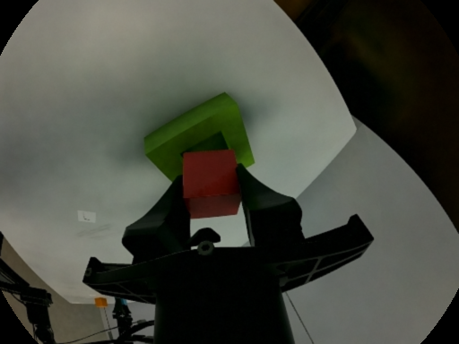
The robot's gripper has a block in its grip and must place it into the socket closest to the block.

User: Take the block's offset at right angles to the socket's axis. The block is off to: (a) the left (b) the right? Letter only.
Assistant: a

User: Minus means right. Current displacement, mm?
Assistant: 2.9 mm

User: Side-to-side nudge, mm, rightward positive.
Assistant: 2.9 mm

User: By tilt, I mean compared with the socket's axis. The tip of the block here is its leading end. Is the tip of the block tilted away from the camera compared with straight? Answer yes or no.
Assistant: no

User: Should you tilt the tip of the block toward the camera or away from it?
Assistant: away

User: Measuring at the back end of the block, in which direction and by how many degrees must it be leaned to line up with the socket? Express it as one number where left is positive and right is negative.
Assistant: -15.9°

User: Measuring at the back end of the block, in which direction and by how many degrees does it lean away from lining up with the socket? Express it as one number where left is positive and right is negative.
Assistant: +15.9°

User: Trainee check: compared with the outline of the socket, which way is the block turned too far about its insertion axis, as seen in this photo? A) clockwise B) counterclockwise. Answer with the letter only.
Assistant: A

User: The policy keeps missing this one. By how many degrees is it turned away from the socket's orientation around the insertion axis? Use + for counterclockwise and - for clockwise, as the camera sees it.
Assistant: -20.0°

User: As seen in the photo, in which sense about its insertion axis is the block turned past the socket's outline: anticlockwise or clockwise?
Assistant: clockwise
